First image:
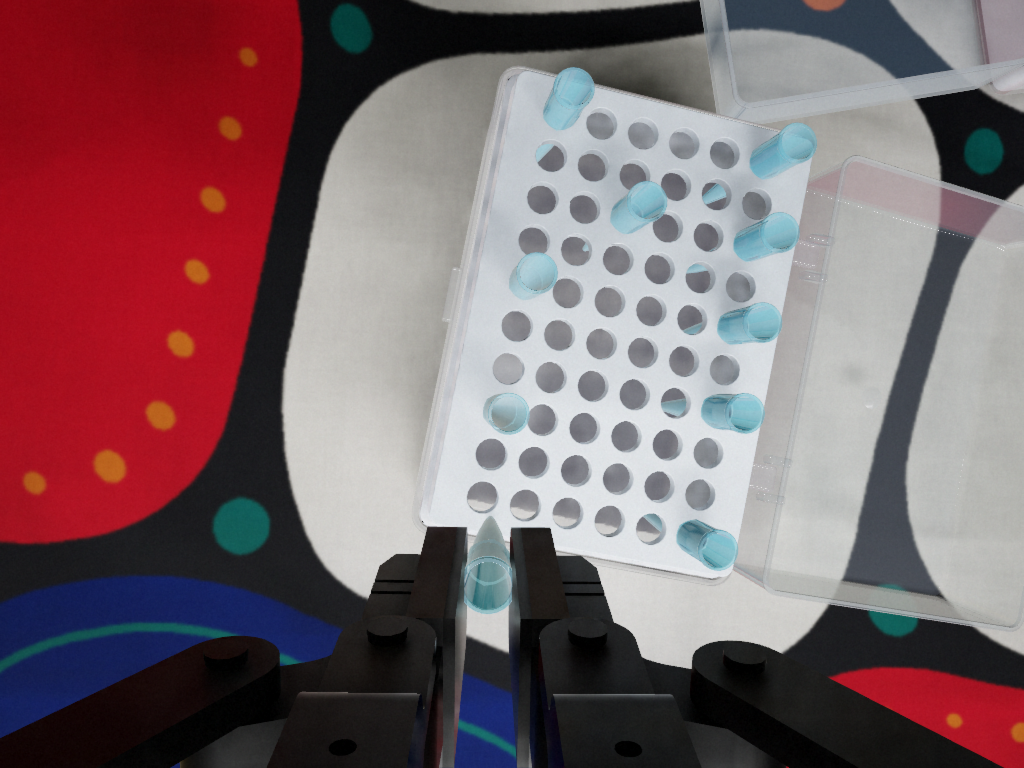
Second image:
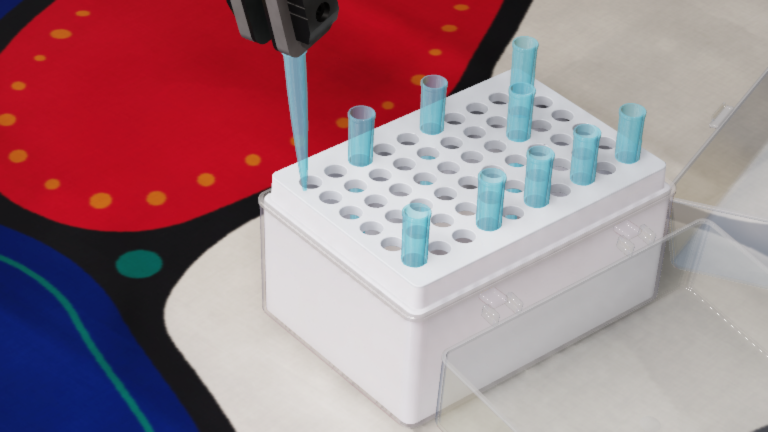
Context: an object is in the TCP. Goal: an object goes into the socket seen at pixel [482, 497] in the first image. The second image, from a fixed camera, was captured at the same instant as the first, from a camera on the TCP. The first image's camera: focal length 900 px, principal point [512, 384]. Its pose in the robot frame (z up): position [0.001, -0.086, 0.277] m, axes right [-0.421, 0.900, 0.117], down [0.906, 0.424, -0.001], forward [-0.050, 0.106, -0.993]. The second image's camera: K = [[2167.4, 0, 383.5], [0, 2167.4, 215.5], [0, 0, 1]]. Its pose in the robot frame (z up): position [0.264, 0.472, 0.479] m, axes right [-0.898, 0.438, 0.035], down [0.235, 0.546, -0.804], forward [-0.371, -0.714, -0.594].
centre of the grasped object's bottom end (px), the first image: [490, 518]
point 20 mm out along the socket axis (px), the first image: [490, 508]
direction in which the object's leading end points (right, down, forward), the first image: [-0.02, 0.00, 1.00]
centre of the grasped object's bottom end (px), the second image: [304, 189]
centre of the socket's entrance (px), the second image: [311, 181]
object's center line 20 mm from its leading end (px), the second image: [300, 137]
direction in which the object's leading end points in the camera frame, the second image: [0.04, 0.84, 0.54]
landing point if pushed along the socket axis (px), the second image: [304, 190]
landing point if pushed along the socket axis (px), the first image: [490, 518]
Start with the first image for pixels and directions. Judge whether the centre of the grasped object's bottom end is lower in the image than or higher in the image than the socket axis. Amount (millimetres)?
5.2 mm lower
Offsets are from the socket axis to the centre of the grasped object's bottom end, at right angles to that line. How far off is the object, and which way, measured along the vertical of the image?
5.2 mm toward the bottom
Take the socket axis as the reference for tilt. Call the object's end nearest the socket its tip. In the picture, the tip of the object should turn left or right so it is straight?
left
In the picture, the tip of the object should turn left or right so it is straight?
left
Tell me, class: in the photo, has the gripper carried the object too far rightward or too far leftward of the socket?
It has carried it too far rightward.
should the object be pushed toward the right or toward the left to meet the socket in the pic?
toward the left
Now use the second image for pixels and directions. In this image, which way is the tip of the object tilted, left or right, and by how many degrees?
Right, 4 degrees
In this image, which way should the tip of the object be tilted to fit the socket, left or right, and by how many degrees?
Left, 4 degrees
